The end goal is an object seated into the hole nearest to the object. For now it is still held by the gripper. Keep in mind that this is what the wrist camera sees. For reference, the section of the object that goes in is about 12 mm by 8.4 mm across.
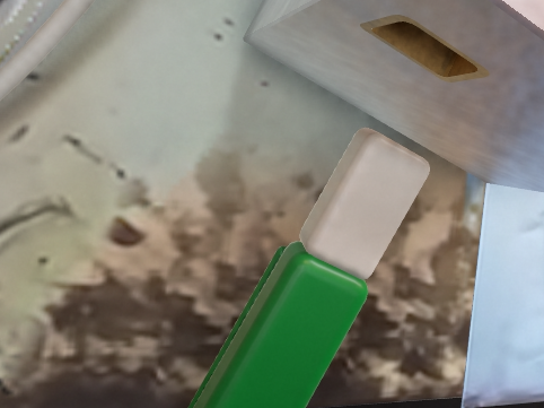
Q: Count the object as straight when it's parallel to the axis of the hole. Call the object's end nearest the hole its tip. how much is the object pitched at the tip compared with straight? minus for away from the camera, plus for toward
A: +10°
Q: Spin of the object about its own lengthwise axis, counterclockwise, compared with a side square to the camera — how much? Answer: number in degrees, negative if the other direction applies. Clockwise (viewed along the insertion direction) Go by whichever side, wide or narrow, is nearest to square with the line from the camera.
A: -22
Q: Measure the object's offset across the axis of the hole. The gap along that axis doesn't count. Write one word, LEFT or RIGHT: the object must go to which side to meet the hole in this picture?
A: LEFT
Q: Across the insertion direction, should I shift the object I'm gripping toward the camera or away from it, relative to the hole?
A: I should shift it toward the camera.
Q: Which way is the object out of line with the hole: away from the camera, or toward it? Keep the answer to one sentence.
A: It is out of line away from the camera.
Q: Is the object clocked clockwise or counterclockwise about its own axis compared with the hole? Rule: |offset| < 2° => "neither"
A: counterclockwise
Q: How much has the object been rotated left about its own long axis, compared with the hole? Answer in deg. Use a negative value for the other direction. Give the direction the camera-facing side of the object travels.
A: 5
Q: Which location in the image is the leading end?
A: x=397, y=143
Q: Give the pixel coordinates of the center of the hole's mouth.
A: x=425, y=50
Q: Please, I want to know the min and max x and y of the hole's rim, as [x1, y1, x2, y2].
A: [373, 21, 477, 76]
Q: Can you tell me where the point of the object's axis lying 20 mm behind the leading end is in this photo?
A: x=320, y=278
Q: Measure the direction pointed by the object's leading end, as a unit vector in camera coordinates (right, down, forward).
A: [0.49, -0.87, -0.04]
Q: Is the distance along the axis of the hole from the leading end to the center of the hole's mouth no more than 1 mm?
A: no
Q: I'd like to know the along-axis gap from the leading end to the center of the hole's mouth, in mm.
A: 12.0
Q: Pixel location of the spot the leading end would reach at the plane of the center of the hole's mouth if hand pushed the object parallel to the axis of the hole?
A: x=434, y=61
